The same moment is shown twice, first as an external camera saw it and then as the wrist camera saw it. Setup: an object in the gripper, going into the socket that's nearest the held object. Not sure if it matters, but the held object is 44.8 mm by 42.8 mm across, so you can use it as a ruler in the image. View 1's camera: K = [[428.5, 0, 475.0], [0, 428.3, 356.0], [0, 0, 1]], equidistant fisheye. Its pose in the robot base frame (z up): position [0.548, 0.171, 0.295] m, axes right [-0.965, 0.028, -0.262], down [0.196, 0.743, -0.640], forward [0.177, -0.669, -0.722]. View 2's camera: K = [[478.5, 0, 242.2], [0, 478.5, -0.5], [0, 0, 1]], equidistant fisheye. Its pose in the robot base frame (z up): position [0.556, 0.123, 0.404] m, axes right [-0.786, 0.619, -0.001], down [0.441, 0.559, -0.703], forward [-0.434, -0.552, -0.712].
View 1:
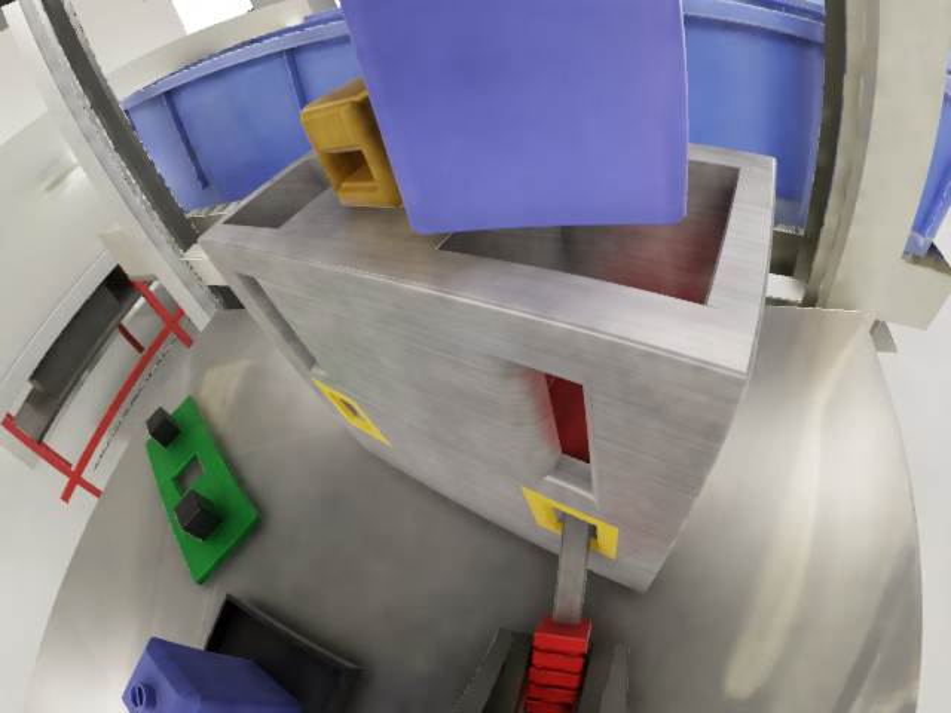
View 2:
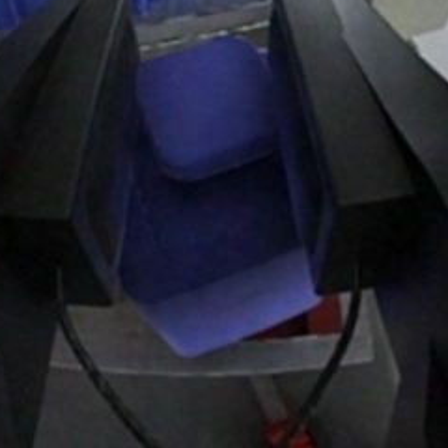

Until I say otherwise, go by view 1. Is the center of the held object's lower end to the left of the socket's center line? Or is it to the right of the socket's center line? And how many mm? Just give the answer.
left, 9 mm

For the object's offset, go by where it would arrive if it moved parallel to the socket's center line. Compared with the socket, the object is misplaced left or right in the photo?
Left

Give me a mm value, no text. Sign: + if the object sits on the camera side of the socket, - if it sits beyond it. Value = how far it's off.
-4

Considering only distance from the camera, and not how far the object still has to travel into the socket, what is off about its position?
It is too far from the camera

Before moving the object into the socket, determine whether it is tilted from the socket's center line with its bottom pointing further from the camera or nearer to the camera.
nearer

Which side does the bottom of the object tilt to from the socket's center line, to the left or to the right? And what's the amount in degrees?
left, 3°

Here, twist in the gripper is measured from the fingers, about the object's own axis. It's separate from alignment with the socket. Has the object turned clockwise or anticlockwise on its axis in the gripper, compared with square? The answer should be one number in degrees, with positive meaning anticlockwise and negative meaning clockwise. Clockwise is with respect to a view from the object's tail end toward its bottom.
20

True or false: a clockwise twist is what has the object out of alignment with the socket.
False

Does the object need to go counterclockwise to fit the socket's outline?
No
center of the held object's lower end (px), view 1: (552, 175)
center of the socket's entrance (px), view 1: (603, 198)
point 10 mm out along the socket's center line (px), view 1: (597, 150)
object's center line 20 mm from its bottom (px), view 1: (536, 74)
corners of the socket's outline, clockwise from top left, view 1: (436, 248), (544, 145), (739, 167), (704, 304)
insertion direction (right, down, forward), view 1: [0.26, 0.64, 0.72]
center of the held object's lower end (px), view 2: (225, 270)
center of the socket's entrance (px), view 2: (257, 269)
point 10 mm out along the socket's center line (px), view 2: (258, 262)
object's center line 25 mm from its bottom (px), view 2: (222, 242)
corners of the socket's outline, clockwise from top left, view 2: (180, 205), (325, 197), (342, 332), (179, 342)
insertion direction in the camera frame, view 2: [0.00, 0.70, 0.71]
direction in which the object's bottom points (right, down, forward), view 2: [0.00, 0.76, 0.64]
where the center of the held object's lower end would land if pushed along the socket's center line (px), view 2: (225, 273)
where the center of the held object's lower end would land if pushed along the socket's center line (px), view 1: (556, 194)

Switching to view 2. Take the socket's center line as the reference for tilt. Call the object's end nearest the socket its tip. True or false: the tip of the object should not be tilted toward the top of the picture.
False

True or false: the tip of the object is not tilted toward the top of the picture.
True
